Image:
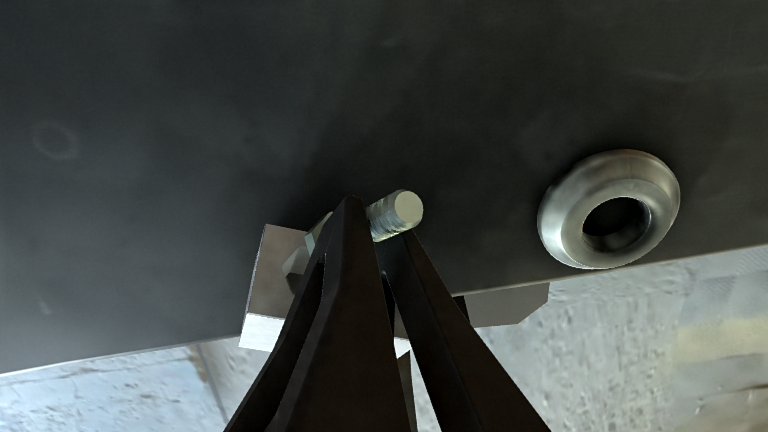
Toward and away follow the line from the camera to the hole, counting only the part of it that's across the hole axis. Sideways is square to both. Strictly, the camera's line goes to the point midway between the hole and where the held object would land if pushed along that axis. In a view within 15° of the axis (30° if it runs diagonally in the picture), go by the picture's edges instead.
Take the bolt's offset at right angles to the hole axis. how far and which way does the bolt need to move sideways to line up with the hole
1.4 mm left
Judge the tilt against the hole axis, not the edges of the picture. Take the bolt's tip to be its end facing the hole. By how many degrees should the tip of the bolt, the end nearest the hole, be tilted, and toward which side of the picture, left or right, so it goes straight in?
14° to the right
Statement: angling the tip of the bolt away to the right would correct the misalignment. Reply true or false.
true
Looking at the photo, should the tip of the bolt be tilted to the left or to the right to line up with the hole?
To the right.
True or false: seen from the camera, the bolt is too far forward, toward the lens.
False
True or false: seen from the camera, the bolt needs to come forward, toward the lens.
True
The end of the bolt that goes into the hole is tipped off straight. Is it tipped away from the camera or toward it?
away
